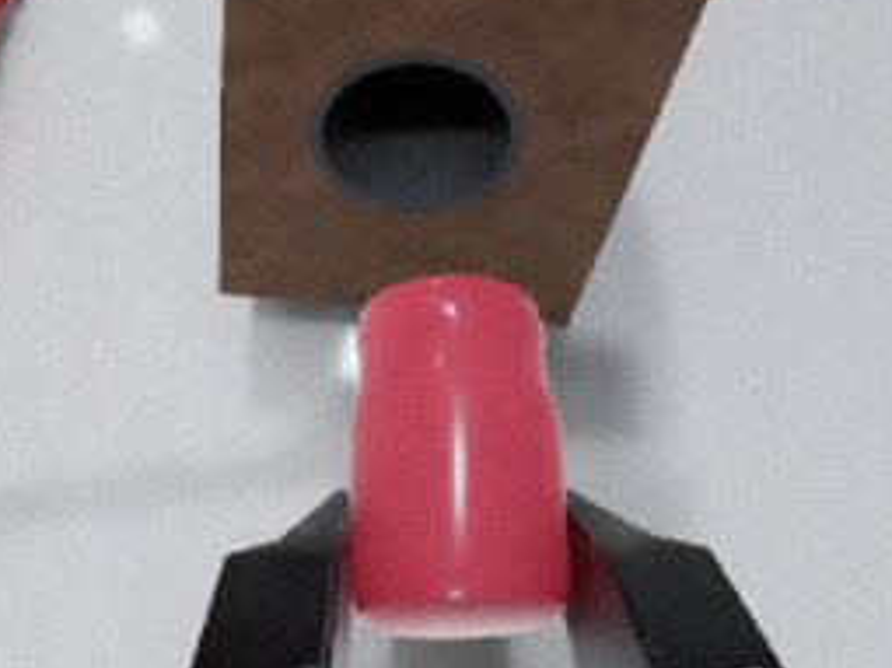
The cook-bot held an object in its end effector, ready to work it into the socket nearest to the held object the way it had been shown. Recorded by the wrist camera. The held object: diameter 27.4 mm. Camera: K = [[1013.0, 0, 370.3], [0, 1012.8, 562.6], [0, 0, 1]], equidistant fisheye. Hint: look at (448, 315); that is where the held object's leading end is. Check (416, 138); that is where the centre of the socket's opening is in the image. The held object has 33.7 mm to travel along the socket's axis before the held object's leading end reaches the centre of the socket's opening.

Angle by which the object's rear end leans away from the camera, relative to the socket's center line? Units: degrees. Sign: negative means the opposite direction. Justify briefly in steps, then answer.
Leading end at (448, 315)
30 mm back along its center line: (459, 531)
If it were straight, that would be at (454, 509)
The difference has a component of 28.6 px further from the camera
At about 3.89 px/mm, that's 28.6 / 3.89 = 7.4 mm
Its rear end leans asin(7.4 / 30) = 14° that way, so its leading end points nearer to the camera
Answer: 14
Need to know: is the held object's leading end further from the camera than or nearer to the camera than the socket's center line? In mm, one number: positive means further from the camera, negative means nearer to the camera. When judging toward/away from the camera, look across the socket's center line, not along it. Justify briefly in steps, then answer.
Leading end at (448, 315), socket at (416, 138)
Gap along the axis ≈ 33.7 mm
Pushed straight in, it lands at (442, 152)
Its miss has a component of 15.2 px further from the camera
Scale that way ≈ 4.82 px/mm
Offset = 15.2 / 4.82 = 3.2 mm
Answer: 3.2
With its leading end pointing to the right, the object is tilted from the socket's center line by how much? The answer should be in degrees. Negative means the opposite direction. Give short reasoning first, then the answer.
Leading end at (448, 315)
30 mm back along its center line: (459, 531)
If it were straight, that would be at (454, 509)
The difference has a component of 5.6 px to the right
At about 8.18 px/mm, that's 5.6 / 8.18 = 0.7 mm
Its rear end leans asin(0.7 / 30) = 1° that way, so its leading end points to the left
Answer: -1
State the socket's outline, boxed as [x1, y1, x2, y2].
[321, 63, 511, 205]
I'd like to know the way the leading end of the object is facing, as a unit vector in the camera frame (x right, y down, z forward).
[-0.02, -0.98, 0.21]
